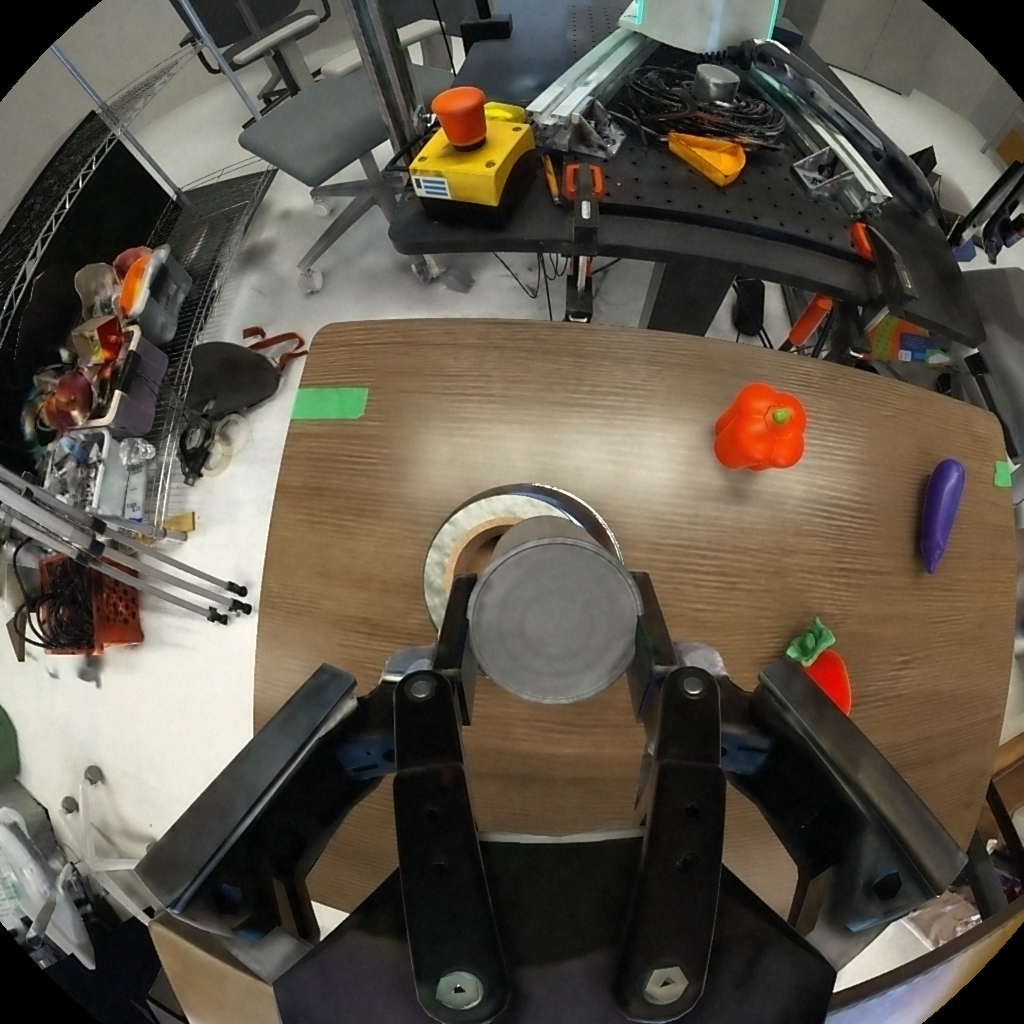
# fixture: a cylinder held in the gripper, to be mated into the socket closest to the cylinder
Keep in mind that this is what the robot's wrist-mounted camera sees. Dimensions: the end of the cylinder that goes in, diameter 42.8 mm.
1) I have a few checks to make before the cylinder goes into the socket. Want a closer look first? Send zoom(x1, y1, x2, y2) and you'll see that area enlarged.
zoom(410, 450, 690, 730)
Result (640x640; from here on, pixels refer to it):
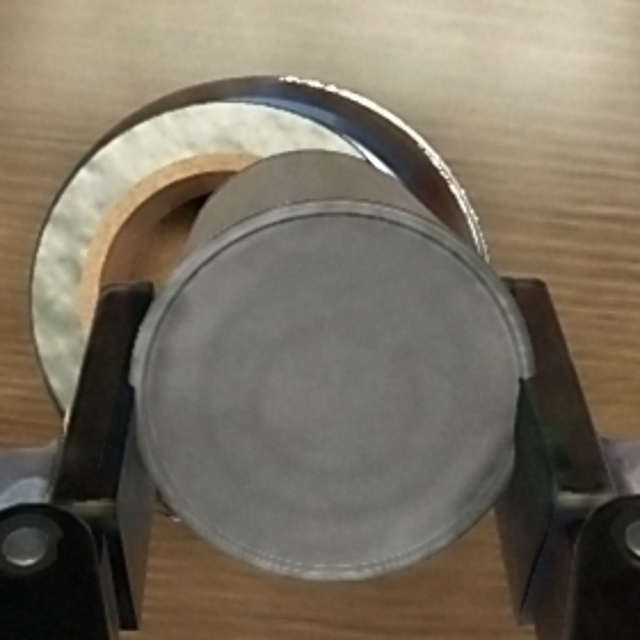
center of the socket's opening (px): [225, 298]
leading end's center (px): [311, 279]
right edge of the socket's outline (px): [356, 297]
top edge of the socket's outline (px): [225, 169]
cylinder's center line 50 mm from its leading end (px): [327, 365]
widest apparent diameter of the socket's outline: 258 px
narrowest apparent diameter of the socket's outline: 256 px
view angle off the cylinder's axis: 12°
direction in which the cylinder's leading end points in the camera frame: [0.04, -0.07, 1.00]
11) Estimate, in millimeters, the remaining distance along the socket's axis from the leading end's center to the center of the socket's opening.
Hard to tell from nearly end-on: roughly 2 to 21 mm. A side view would help.
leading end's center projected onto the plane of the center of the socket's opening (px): [312, 280]
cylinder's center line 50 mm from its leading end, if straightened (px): [307, 259]
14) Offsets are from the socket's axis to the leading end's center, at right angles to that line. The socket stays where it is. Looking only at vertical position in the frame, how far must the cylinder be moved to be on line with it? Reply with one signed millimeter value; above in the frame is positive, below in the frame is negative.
-3.0 mm
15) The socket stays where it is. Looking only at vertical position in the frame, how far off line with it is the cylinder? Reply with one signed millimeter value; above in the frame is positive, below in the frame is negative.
+3.0 mm
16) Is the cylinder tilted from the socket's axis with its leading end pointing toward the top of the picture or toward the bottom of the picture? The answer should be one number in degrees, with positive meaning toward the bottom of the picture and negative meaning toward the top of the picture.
-14
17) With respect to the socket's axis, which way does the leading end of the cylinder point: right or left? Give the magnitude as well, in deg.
left, 3°
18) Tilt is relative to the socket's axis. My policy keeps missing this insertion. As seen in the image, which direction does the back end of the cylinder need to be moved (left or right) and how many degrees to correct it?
Left, 3 degrees
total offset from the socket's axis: 15.1 mm
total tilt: 15°
